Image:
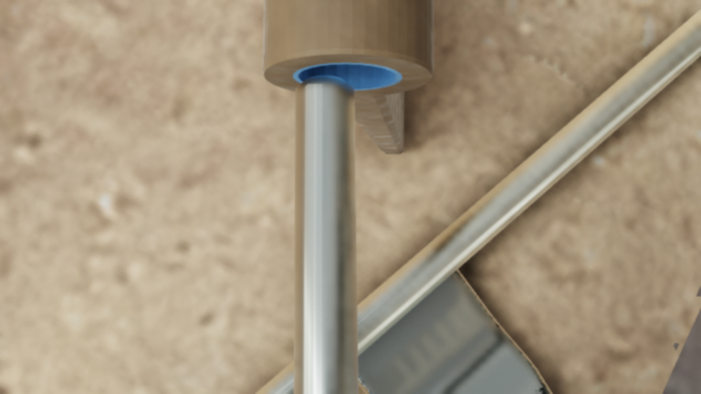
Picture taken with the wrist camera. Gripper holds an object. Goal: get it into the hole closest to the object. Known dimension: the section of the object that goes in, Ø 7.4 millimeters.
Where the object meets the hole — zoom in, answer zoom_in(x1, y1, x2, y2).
zoom_in(100, 0, 430, 330)
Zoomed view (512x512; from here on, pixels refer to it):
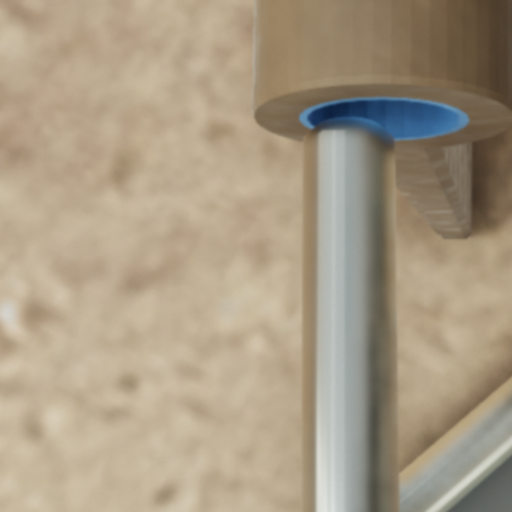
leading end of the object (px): (348, 129)
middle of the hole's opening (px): (384, 120)
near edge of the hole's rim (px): (385, 99)
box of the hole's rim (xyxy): [307, 99, 461, 138]
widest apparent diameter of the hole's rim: 154 px
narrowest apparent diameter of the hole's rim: 39 px
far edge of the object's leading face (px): (349, 146)
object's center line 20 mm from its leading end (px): (349, 372)
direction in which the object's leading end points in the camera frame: [-0.01, -0.97, 0.24]
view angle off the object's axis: 68 deg
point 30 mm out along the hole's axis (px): (380, 482)
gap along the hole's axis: 1.6 mm
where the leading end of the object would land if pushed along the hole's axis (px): (348, 109)
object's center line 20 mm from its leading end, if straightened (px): (345, 376)

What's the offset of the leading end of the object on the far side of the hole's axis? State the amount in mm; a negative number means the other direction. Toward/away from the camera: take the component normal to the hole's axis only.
-3.2

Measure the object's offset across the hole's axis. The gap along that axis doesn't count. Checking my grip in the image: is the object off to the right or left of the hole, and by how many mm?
Left, 2.9 mm

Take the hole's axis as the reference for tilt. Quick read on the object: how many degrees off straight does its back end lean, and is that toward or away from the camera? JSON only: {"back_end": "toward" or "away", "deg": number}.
{"back_end": "toward", "deg": 8}

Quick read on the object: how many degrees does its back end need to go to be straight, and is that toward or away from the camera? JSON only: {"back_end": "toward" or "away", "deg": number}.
{"back_end": "away", "deg": 8}

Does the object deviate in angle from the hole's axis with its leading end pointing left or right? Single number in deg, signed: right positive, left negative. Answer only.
-1
